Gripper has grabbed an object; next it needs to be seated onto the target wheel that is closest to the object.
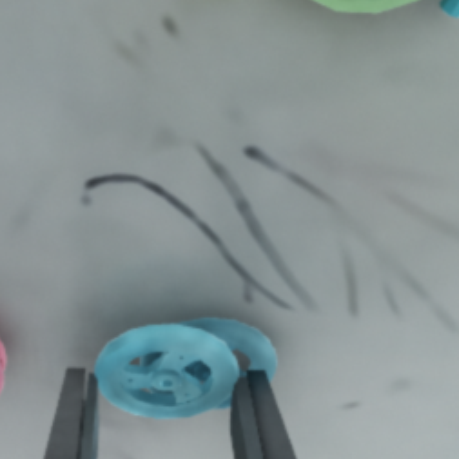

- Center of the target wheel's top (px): (208, 375)
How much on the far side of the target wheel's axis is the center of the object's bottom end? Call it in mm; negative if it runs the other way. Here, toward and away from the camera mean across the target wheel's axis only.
-8
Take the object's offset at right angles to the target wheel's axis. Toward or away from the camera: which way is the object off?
Toward the camera
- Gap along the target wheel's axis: 2 mm
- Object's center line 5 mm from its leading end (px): (166, 383)
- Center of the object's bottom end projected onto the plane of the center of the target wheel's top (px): (166, 356)
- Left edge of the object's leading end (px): (96, 366)
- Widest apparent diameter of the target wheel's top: 134 px
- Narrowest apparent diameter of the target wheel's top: 80 px
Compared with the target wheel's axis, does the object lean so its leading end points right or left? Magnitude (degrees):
1° right
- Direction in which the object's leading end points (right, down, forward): [0.03, -0.71, 0.70]
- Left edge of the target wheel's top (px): (140, 378)
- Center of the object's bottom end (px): (166, 364)
